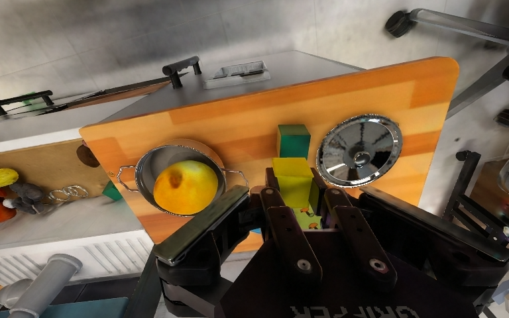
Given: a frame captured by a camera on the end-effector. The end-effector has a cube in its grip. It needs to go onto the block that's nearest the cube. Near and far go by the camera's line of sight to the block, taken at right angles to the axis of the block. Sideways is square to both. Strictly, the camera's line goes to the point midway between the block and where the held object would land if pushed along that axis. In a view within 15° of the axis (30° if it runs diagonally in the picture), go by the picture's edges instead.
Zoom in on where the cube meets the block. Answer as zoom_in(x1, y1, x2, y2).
zoom_in(240, 120, 350, 230)
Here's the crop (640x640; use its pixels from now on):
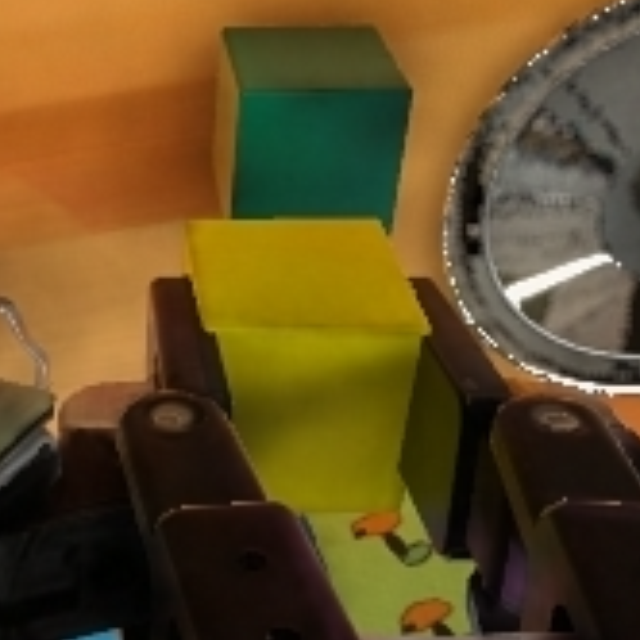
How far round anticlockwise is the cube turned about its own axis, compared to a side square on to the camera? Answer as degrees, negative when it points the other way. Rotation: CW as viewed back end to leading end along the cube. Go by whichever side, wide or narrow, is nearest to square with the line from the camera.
-16.8
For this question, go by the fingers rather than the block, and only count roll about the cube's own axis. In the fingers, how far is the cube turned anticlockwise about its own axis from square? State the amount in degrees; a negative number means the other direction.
0.8
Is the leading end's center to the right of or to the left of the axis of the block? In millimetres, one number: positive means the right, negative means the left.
-13.4
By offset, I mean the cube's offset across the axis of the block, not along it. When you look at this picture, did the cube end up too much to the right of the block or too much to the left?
left
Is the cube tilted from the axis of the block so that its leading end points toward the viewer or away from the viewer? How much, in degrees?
1.3 degrees away
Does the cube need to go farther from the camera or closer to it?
Closer to the camera, by 2.3 mm.
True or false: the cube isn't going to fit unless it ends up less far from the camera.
True
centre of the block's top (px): (318, 168)
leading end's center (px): (274, 306)
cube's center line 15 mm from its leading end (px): (290, 365)
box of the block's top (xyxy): [227, 87, 416, 243]
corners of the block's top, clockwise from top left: (238, 88), (416, 87), (392, 242), (227, 243)
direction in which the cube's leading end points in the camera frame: [-0.01, -0.49, 0.87]
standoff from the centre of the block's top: 31.5 mm
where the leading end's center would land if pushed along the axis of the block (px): (247, 203)
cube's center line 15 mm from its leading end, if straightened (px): (290, 367)
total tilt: 1.4 degrees
